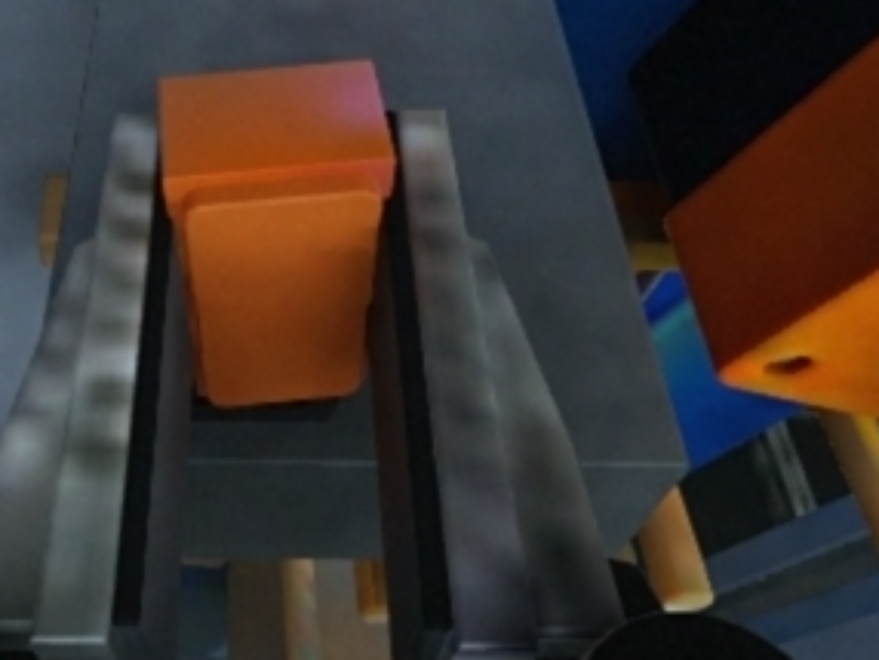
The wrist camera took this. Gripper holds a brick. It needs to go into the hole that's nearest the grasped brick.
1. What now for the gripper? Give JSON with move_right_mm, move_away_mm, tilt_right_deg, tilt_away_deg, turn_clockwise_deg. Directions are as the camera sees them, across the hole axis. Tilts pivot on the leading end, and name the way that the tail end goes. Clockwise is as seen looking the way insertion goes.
{"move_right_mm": -5.1, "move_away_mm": 9.8, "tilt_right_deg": 1, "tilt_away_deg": 1, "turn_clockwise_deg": 6}
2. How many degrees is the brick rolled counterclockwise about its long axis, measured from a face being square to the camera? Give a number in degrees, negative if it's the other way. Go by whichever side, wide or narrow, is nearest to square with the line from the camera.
5
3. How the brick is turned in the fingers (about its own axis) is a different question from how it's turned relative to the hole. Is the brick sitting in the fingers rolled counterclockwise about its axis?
Yes
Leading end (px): (277, 352)
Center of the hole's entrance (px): (227, 338)
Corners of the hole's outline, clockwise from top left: (141, 276), (318, 276), (323, 406), (128, 405)
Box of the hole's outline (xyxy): [128, 276, 323, 406]
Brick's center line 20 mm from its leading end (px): (275, 227)
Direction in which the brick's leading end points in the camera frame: [0.04, 0.63, 0.78]
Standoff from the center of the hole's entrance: 13.7 mm
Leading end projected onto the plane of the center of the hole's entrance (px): (276, 417)
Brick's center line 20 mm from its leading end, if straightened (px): (279, 225)
